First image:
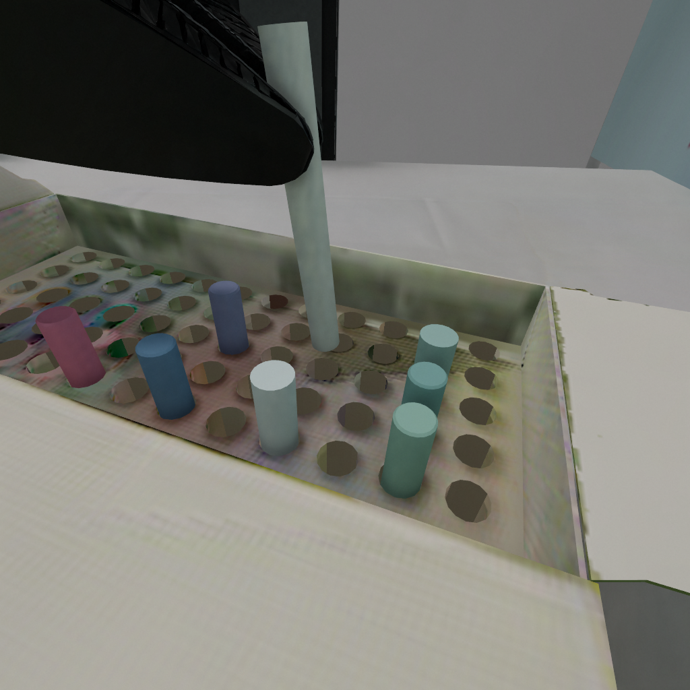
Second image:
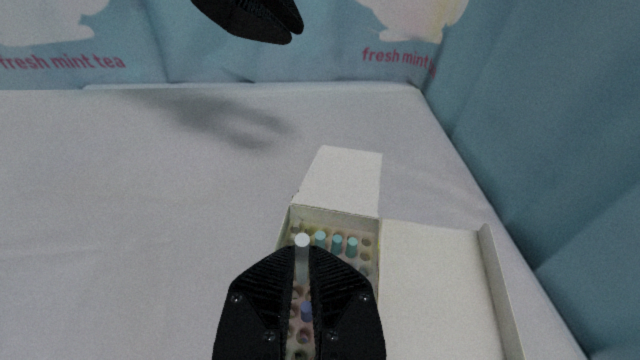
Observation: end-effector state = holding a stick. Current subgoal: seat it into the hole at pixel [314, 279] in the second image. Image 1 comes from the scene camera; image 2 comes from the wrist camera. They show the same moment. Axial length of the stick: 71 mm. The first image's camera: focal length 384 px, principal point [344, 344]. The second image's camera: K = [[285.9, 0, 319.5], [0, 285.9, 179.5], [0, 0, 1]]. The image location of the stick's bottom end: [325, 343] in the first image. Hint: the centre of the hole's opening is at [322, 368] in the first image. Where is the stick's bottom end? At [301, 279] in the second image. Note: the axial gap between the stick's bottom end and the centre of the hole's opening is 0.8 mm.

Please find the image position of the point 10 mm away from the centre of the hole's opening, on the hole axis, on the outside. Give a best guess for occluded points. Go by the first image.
[322, 339]
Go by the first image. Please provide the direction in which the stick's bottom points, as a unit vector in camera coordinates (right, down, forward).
[0.07, 0.78, 0.63]
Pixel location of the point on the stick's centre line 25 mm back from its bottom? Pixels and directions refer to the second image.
[301, 268]
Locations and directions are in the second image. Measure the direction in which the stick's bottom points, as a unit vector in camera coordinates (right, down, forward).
[-0.06, 0.60, 0.80]
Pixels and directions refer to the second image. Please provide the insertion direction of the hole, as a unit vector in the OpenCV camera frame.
[-0.03, 0.68, 0.73]
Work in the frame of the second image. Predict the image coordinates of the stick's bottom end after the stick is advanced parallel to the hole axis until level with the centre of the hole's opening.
[301, 280]
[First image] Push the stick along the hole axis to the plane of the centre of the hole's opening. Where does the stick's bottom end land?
[325, 346]
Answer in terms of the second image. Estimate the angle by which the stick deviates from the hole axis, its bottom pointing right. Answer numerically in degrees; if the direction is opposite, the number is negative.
-1
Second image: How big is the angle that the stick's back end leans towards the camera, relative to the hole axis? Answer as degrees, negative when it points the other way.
+6
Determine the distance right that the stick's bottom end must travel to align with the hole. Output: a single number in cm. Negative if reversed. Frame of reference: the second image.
+0.96
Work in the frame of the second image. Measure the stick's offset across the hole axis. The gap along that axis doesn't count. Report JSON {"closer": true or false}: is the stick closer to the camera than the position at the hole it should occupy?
{"closer": true}
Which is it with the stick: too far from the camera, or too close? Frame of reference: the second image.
Too close to the camera, 0.8 mm.
